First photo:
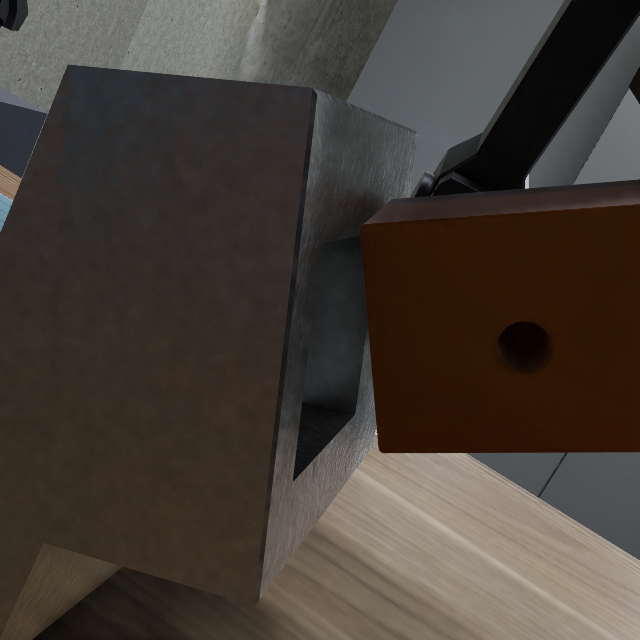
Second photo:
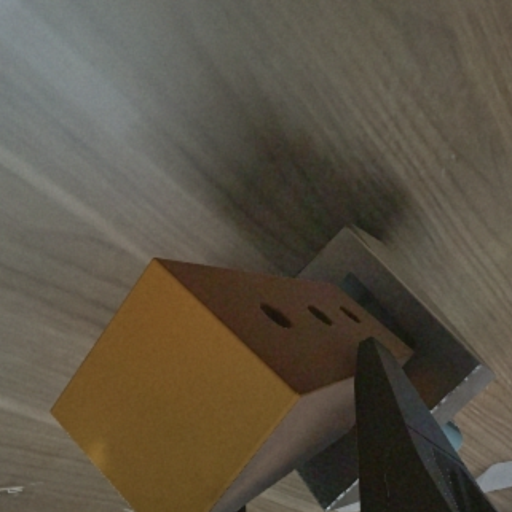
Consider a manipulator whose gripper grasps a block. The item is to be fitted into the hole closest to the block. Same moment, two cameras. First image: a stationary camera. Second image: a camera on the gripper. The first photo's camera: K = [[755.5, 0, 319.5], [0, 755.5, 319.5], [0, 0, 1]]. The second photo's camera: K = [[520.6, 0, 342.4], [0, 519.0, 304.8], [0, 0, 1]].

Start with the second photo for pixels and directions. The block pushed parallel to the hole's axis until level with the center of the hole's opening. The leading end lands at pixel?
(347, 360)
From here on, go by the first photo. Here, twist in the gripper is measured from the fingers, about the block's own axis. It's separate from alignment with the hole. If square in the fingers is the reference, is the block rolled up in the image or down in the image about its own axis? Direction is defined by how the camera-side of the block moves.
down
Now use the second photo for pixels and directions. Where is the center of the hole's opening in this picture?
(345, 342)
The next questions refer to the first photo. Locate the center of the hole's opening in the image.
(341, 343)
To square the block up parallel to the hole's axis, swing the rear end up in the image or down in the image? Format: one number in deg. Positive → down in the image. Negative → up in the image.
13
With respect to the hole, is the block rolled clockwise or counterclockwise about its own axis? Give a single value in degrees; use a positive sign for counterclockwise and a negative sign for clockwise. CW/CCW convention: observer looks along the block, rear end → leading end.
5
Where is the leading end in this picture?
(384, 314)
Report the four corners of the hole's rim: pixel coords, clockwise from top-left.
(321, 243), (380, 231), (355, 414), (292, 482)
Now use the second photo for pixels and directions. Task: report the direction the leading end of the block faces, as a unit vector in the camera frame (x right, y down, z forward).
[0.32, 0.01, 0.95]
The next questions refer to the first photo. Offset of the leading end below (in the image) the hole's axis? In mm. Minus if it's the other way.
-7
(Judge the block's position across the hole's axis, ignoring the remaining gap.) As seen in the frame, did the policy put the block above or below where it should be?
Above
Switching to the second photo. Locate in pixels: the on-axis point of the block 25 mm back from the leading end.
(316, 364)
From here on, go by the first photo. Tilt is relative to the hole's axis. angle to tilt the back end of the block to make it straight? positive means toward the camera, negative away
+3°
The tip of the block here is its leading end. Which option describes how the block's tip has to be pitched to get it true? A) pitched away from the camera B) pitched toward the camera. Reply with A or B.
A
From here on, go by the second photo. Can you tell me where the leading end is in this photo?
(341, 358)
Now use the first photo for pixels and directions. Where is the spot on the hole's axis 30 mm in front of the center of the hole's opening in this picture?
(502, 373)
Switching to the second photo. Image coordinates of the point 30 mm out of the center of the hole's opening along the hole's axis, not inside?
(311, 328)
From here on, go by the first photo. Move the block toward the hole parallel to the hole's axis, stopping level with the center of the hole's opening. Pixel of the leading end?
(350, 308)
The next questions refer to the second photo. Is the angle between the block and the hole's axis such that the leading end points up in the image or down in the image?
up
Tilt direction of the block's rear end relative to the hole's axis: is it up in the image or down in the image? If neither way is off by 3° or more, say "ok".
down
